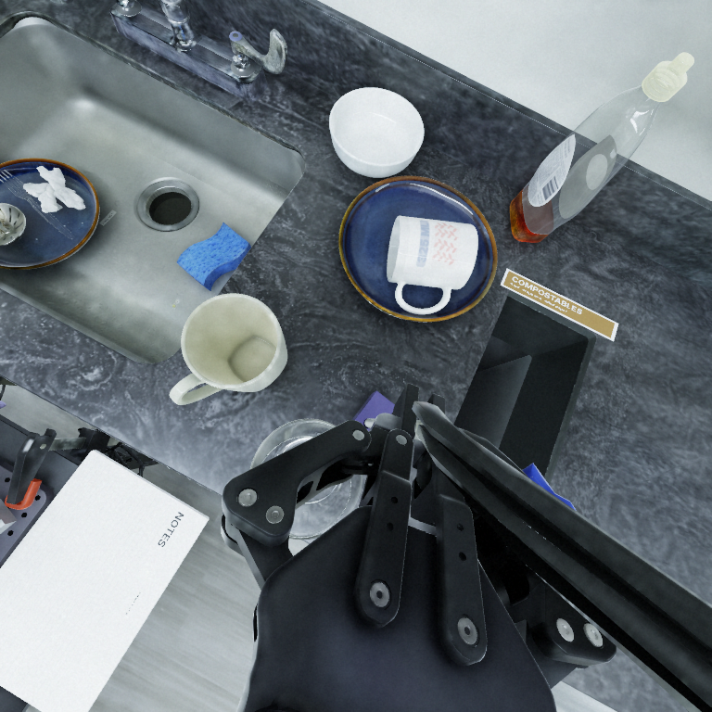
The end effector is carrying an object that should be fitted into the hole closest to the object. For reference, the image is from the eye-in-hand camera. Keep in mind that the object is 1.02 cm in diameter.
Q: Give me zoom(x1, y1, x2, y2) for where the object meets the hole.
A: zoom(320, 380, 420, 480)
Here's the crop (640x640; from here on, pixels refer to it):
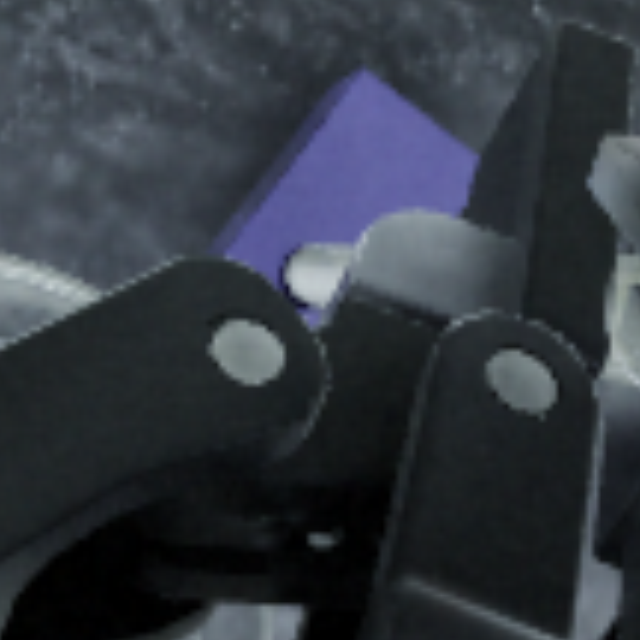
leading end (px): (315, 274)
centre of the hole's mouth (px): (312, 278)
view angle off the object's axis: 7°
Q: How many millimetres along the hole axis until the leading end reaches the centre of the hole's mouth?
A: Hard to tell when looking along the axis: roughly 0 to 17 mm. A look from the side would help.
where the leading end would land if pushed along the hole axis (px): (311, 274)
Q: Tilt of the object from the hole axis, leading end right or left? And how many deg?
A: right, 1°
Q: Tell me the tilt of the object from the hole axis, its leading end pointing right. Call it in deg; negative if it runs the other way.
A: 1
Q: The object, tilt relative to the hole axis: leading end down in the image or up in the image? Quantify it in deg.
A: up, 1°
